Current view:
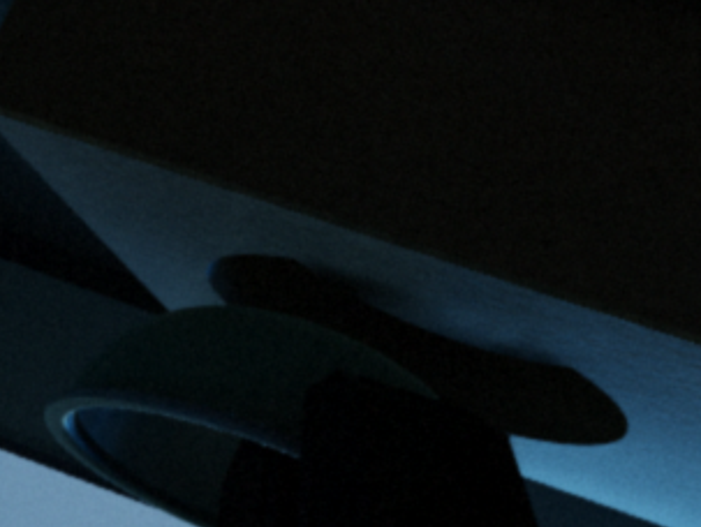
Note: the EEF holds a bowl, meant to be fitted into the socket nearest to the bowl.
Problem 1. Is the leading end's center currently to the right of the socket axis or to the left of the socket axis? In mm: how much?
Left, 13 mm
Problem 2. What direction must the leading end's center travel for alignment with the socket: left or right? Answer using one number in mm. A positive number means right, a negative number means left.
13
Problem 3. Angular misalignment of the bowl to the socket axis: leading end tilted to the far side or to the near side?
Far side
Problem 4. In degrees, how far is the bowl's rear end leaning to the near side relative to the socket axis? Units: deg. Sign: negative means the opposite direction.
10
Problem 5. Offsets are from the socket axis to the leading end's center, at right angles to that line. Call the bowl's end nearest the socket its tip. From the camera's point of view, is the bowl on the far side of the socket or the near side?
The far side
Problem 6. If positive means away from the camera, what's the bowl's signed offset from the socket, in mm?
+13 mm
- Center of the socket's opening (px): (414, 360)
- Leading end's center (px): (317, 375)
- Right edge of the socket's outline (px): (616, 441)
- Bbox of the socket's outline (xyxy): [206, 254, 626, 445]
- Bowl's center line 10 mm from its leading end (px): (295, 429)
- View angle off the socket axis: 77°
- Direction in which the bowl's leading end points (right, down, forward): [0.32, -0.88, 0.36]
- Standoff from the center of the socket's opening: 5 mm
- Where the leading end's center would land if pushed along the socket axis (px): (329, 345)
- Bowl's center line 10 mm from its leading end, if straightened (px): (294, 431)
